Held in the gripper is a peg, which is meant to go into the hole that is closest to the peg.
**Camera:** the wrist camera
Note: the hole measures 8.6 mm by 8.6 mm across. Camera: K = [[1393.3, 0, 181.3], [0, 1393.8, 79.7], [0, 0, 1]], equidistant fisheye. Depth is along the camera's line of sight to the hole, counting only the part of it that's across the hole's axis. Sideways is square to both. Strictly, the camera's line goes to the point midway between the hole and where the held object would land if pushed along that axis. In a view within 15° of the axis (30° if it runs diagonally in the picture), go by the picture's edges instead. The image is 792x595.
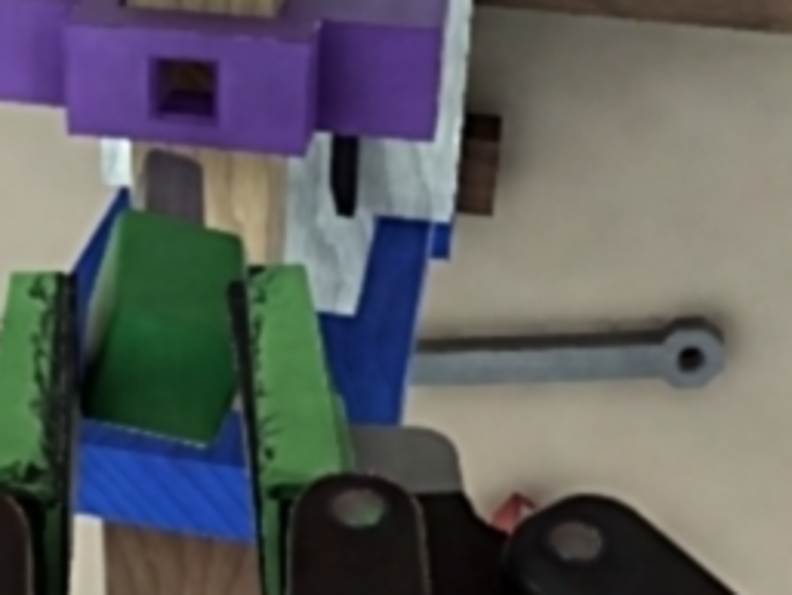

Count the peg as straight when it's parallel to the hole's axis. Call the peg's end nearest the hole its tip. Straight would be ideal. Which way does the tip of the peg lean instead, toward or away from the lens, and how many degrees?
Away from the lens, 7°
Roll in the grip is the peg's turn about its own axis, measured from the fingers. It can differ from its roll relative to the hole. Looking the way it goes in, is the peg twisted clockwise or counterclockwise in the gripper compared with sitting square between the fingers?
It's twisted clockwise in the gripper.
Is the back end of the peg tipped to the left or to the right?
right
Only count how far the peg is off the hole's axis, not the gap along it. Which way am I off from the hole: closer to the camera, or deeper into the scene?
Deeper into the scene.
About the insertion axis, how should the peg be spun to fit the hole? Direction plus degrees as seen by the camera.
CCW 17°
